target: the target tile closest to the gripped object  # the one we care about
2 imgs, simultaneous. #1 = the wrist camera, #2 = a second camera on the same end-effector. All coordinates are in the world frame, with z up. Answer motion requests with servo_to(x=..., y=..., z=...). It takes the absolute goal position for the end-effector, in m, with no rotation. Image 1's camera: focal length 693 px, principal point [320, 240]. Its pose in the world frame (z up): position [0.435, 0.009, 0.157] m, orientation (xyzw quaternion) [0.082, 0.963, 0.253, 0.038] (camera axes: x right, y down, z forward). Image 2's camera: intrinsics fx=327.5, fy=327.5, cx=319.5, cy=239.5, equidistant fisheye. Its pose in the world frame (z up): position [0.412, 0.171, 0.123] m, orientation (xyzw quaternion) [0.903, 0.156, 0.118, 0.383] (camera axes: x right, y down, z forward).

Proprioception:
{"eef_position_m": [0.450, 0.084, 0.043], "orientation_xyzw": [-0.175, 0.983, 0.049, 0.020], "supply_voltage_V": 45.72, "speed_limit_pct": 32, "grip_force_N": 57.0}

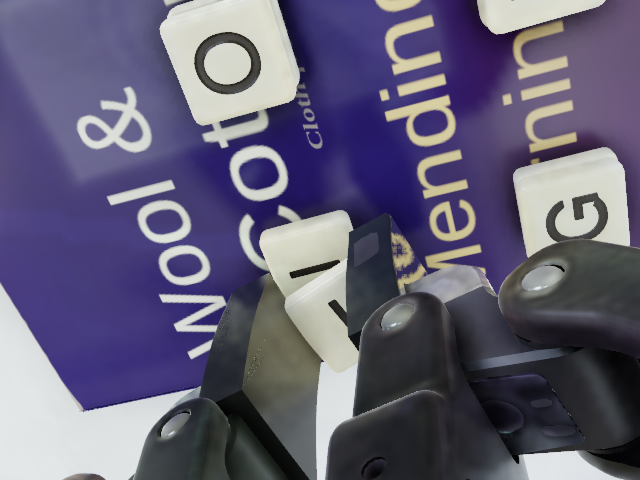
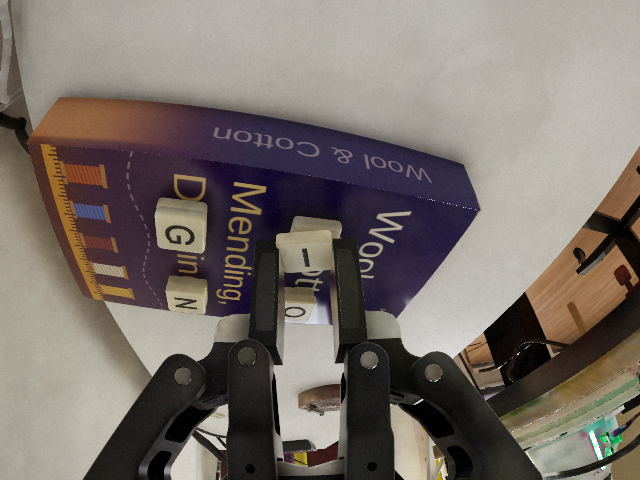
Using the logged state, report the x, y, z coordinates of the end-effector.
[0.450, 0.084, 0.043]
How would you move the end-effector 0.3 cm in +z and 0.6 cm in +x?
servo_to(x=0.456, y=0.084, z=0.046)
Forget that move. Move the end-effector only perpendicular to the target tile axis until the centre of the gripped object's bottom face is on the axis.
servo_to(x=0.456, y=0.079, z=0.043)
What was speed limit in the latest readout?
32%
